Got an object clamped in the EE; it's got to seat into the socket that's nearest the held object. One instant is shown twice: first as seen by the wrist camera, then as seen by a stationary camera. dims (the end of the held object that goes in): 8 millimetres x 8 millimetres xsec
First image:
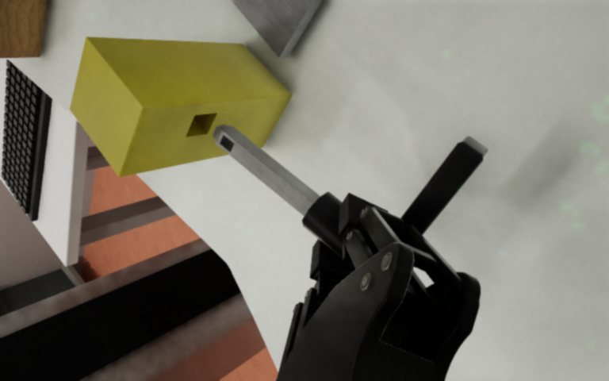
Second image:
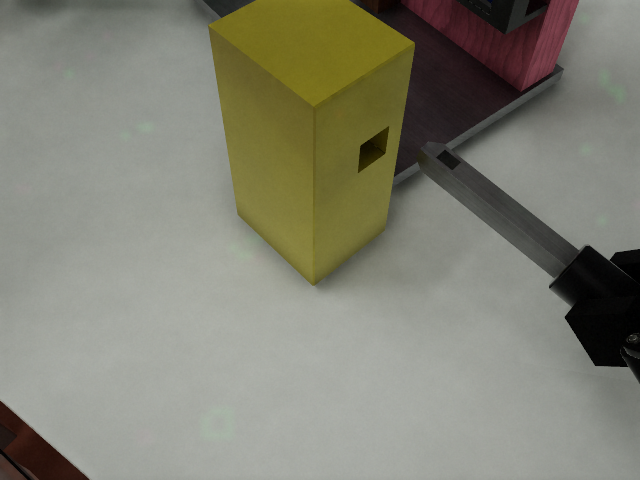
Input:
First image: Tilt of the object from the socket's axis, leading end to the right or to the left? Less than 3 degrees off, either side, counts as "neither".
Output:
Left
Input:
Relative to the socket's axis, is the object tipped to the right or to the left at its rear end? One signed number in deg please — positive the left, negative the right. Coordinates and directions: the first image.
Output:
-9
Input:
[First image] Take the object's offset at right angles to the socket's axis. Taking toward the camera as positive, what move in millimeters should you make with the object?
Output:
-8.8 mm
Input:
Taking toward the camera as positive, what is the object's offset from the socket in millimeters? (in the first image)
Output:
8.8 mm
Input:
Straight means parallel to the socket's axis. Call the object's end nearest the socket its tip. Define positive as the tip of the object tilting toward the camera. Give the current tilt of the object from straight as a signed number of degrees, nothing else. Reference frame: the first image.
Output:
4
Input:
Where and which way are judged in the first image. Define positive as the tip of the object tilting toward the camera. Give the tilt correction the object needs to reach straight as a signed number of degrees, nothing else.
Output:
-4
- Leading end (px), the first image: x=217, y=129
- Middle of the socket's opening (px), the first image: x=201, y=125
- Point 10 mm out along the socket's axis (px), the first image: x=213, y=139
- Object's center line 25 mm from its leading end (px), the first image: x=258, y=162
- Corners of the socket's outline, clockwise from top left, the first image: x=194, y=115, x=217, y=112, x=207, y=133, x=185, y=137
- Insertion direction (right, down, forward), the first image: [-0.63, -0.70, 0.32]
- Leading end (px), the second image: x=422, y=149
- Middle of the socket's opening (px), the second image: x=373, y=149
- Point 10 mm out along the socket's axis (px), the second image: x=395, y=166
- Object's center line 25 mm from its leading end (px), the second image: x=483, y=198
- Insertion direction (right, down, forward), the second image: [-0.68, -0.61, 0.41]
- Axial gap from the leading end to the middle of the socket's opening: 12.9 mm
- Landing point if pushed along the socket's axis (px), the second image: x=393, y=128
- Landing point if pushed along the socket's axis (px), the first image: x=201, y=110
